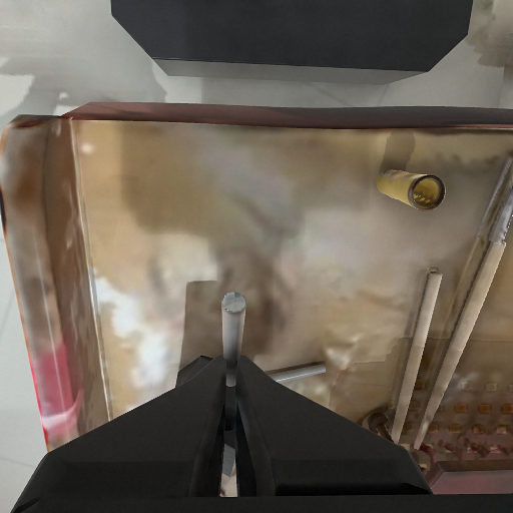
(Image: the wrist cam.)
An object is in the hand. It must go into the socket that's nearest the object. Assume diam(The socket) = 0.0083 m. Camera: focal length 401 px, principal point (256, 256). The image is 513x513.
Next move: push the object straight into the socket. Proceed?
No. Tilt the object's rear end 3° right and 4° away from the camera, pivoting on its leading end. Move the object 3.9 mm toward the camera. Then push it straight in.
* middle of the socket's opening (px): (226, 418)
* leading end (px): (230, 380)
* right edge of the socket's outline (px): (238, 420)
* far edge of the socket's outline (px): (228, 407)
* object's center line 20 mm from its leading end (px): (232, 349)
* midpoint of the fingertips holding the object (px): (231, 374)
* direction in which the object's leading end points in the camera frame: [-0.06, 0.66, 0.75]
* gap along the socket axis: 20.0 mm
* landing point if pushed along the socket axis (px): (226, 407)
